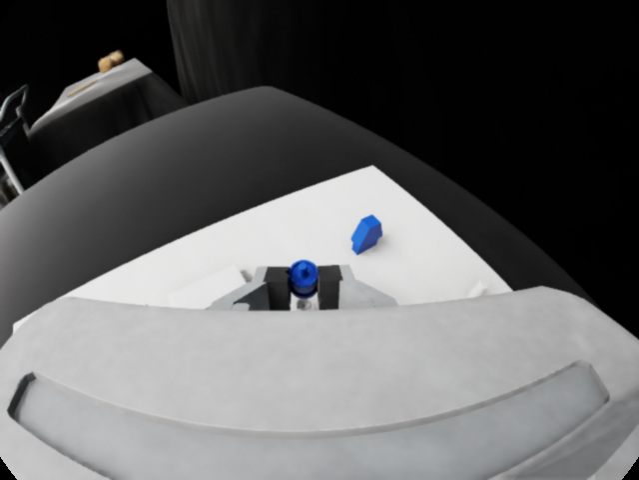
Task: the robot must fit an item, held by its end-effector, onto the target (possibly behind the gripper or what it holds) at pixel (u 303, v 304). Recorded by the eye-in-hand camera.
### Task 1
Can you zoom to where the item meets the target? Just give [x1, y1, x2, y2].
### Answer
[260, 220, 360, 320]
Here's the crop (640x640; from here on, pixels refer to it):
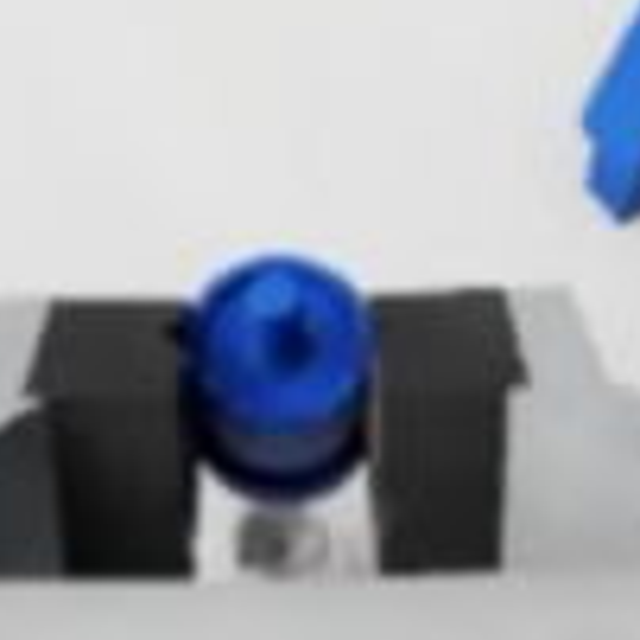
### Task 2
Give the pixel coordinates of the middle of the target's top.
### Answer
(277, 539)
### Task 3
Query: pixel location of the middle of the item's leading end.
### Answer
(283, 419)
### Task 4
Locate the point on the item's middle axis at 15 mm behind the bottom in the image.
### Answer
(279, 336)
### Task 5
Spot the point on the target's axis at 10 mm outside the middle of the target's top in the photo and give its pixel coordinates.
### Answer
(276, 481)
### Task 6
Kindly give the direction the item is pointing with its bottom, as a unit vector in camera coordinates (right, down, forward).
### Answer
[-0.03, 0.53, 0.85]
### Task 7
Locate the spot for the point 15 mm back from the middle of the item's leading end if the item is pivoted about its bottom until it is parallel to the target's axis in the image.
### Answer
(282, 306)
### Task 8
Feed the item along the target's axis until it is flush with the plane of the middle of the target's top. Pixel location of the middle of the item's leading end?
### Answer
(283, 515)
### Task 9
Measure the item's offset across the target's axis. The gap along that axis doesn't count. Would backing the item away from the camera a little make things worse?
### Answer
Yes
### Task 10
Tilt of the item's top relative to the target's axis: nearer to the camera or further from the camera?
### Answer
Nearer
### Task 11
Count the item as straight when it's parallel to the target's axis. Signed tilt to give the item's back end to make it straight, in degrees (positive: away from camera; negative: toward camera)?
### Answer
+9°
